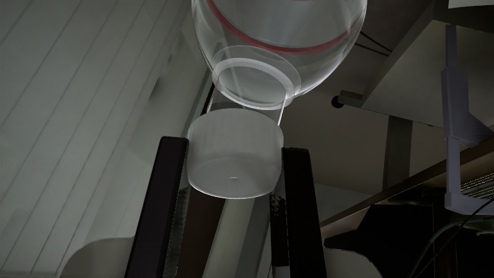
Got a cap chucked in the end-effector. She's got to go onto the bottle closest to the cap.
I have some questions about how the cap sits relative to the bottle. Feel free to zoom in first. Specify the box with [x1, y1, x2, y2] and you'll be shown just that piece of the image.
[100, 0, 330, 230]
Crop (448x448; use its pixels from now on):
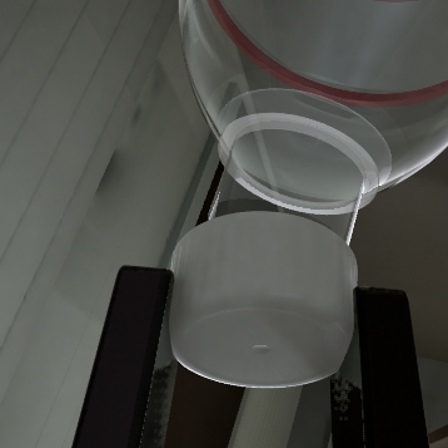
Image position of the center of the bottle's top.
(296, 173)
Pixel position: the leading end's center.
(264, 272)
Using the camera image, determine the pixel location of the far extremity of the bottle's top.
(285, 209)
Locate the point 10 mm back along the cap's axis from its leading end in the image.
(261, 331)
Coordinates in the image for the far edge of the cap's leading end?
(254, 319)
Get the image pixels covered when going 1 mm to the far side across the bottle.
3.0
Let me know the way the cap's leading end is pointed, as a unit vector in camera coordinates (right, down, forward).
[0.02, -0.81, 0.58]
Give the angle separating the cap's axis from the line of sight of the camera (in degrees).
55
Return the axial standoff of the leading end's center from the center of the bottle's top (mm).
22.0
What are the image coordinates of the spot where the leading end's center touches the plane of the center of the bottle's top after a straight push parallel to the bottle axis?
(302, 151)
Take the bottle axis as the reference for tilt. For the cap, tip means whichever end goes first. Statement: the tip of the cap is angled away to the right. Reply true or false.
false
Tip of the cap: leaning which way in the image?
Left
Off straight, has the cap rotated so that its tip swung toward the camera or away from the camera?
Away from the camera
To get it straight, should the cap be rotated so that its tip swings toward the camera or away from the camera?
Toward the camera
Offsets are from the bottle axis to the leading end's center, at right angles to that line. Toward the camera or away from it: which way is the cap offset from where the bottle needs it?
Toward
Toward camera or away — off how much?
7.0 mm toward the camera.
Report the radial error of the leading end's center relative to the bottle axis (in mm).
7.0
